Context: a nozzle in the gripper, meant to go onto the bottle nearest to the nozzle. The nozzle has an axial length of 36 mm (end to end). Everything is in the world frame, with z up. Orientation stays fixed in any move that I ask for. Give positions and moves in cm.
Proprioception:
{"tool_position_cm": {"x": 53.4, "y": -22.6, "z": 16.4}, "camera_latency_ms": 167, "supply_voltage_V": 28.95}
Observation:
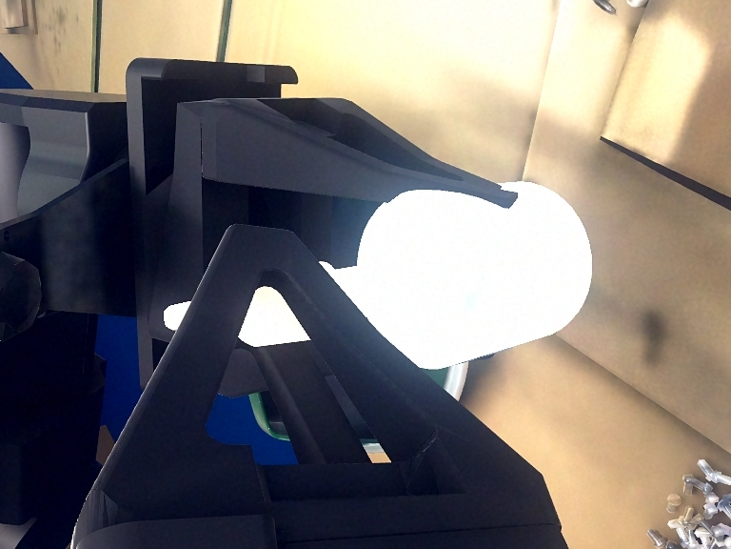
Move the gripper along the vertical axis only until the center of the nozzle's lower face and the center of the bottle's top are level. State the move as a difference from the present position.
{"x": 0.0, "y": 0.0, "z": -0.4}
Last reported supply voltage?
28.95 V
